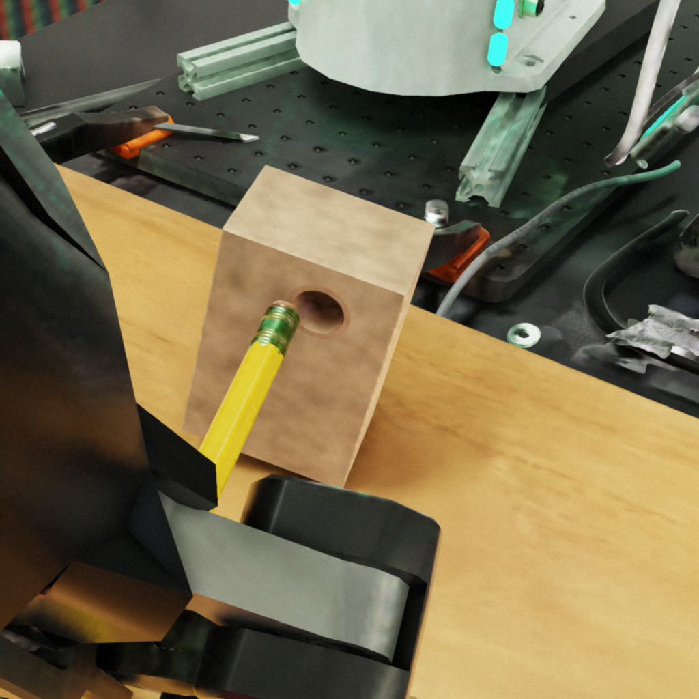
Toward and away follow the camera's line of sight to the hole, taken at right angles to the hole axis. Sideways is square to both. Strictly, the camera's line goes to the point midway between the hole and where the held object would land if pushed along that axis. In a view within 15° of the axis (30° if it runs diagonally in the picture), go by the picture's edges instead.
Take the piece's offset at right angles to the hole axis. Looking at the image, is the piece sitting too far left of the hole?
Yes

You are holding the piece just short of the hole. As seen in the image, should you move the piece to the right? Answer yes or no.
Yes

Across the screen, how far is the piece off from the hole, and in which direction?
7.3 mm to the left

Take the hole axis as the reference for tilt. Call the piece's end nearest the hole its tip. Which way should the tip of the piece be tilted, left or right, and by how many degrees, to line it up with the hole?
Right, 2.2 degrees

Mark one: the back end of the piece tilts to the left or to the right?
right

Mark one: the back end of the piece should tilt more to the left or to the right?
left

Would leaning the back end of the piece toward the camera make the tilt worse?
No

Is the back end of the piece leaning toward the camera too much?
No

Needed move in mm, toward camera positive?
-5.6 mm

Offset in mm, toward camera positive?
5.6 mm

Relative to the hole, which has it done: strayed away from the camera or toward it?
toward
